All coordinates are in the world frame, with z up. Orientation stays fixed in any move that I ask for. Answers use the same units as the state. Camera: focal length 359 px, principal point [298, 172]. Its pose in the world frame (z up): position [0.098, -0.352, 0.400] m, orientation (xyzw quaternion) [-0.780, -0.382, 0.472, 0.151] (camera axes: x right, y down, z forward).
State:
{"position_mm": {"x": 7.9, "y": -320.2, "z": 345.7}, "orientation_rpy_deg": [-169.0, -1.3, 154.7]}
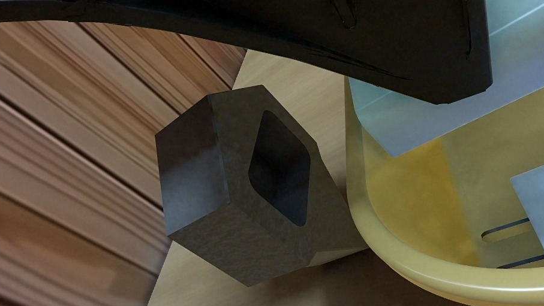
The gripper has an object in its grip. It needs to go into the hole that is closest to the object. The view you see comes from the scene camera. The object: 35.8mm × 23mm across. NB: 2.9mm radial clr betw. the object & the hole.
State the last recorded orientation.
[-169.0, -1.3, 154.7]
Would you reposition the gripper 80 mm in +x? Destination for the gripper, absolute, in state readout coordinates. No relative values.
{"x": 87.9, "y": -320.2, "z": 345.7}
